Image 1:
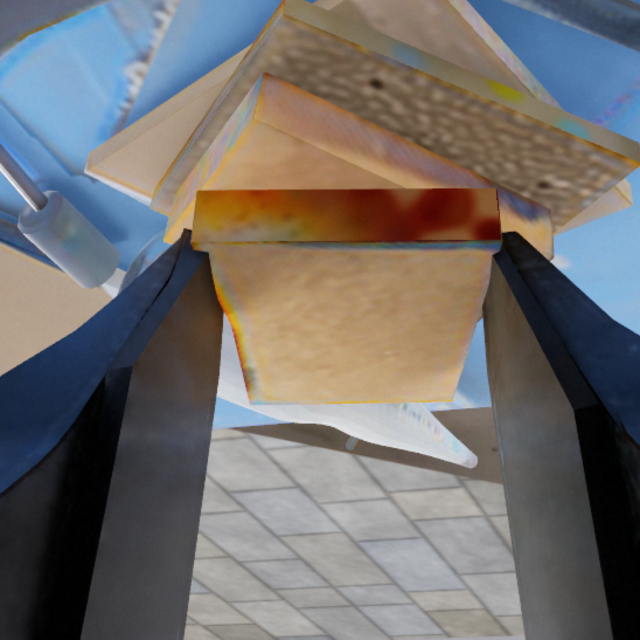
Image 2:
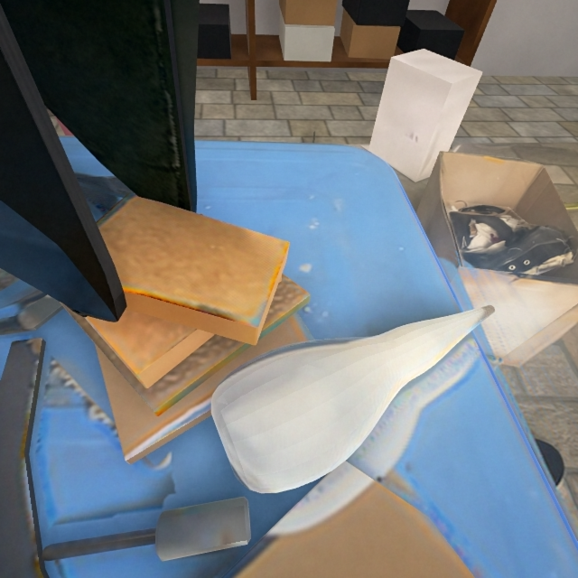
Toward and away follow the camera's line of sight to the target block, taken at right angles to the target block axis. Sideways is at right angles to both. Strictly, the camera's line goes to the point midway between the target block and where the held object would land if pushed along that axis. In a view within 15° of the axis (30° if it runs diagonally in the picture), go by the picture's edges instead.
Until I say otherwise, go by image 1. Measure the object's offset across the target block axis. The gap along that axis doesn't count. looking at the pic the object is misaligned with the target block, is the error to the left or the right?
to the left

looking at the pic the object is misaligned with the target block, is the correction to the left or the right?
to the right

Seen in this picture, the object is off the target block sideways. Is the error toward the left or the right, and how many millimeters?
Toward the left, 2 mm

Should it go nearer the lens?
Yes

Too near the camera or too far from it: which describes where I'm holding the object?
Too far from it.

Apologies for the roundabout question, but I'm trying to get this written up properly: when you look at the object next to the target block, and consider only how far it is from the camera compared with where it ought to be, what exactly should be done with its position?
Move it closer to the camera

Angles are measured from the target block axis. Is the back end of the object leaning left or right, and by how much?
Right, 5°

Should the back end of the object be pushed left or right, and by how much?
Left, 5°

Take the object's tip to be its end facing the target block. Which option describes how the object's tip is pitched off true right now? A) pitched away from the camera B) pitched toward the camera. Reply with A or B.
B

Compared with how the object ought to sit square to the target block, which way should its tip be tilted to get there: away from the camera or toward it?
Away from the camera

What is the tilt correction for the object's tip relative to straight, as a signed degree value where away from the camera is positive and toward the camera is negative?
+4°
